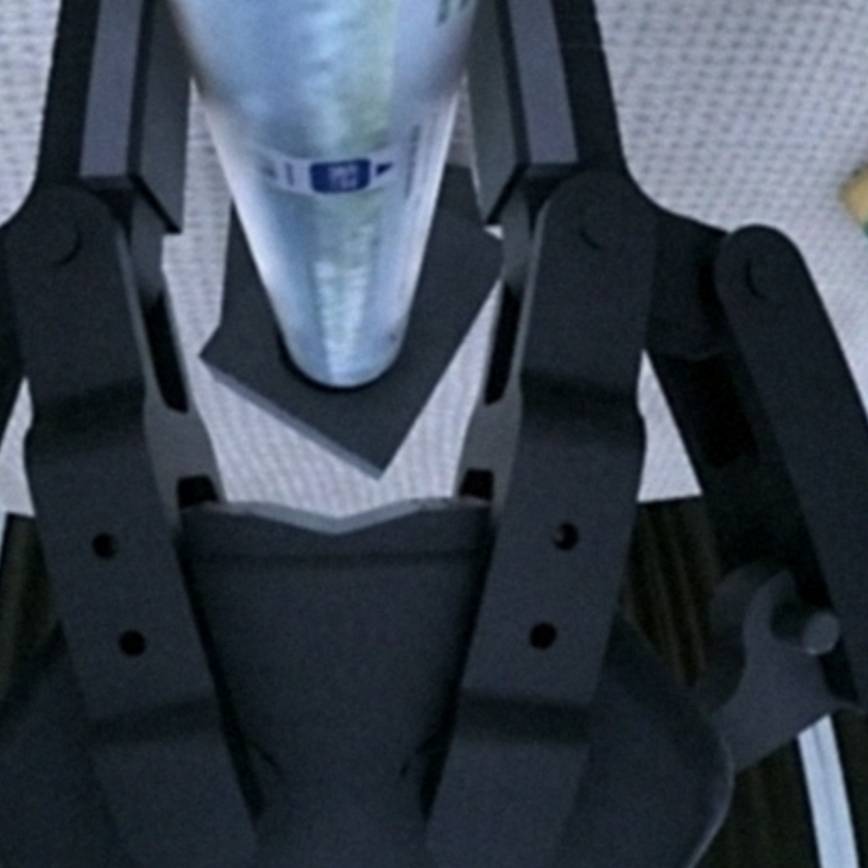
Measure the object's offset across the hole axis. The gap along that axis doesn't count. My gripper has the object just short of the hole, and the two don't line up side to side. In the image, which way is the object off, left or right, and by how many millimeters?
Right, 2 mm

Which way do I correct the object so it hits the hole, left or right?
left
